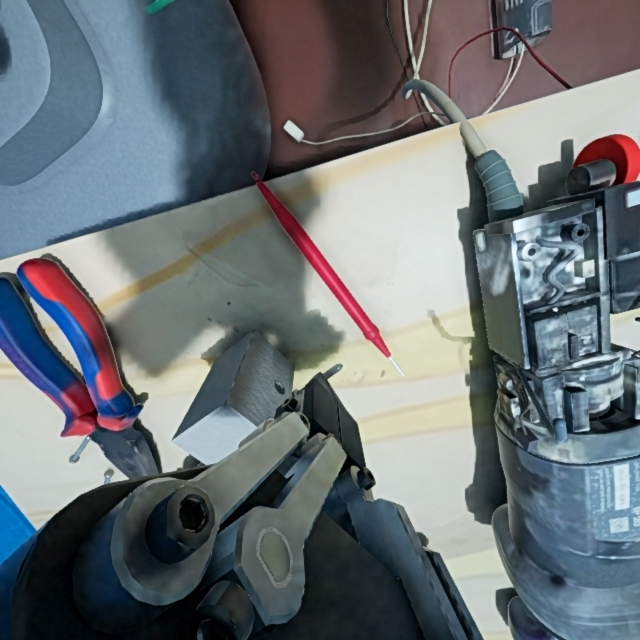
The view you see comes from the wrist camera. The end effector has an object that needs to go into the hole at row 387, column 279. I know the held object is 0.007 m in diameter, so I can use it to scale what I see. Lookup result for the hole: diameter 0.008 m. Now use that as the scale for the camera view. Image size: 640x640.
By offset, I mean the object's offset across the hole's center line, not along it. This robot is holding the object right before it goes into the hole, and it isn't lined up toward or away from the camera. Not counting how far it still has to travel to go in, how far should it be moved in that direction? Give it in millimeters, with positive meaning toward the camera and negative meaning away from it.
-7 mm

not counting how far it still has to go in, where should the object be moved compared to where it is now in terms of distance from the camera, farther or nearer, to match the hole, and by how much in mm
farther, 7 mm

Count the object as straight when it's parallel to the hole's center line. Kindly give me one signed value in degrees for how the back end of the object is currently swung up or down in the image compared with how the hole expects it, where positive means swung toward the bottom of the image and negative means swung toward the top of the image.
-2.0°

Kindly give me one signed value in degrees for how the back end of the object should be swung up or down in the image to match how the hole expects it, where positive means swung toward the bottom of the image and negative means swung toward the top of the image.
+2.0°

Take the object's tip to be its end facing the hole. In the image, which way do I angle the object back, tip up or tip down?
Tip up

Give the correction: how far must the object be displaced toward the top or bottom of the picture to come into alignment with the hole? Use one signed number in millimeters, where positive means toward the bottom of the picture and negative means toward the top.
-9 mm

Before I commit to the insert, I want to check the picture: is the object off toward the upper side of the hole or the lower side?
It's off toward the lower side in the picture.

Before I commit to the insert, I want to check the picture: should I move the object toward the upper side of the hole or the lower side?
Move it toward the upper side in the picture.

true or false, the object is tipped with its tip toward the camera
false

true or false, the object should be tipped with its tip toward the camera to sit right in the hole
true

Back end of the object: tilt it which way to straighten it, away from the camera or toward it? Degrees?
Away from the camera, 4.2°
